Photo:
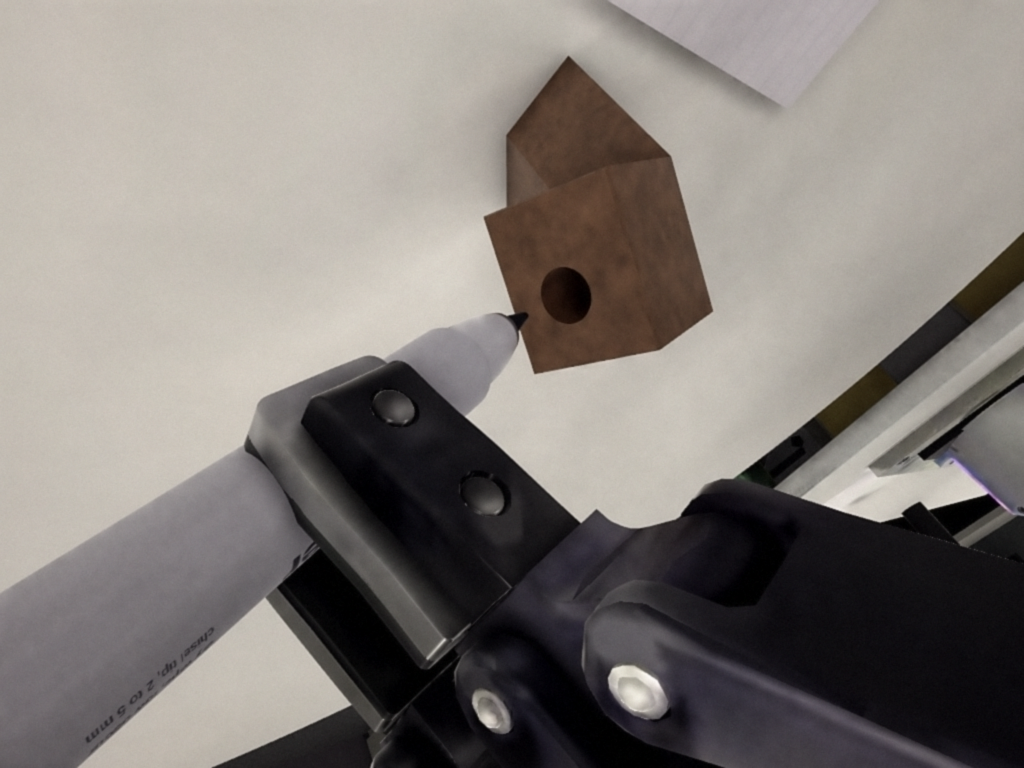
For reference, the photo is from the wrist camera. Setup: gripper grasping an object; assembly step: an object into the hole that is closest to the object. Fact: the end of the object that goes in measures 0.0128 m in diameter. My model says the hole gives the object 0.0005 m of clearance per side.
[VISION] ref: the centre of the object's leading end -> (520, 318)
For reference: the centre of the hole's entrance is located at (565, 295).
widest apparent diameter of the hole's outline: 58 px
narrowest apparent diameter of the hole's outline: 49 px
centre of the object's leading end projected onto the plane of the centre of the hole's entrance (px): (567, 297)
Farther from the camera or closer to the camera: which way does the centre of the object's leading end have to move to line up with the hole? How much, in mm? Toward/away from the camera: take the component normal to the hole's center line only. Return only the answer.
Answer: 0.3 mm farther
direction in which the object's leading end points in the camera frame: [0.46, -0.42, 0.78]
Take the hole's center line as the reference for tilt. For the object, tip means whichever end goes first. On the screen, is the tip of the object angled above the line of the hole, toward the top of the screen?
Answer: Yes
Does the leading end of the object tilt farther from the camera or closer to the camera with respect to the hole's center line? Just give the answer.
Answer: farther
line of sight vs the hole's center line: 33°
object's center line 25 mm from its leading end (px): (459, 363)
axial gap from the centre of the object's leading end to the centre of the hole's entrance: 20.3 mm
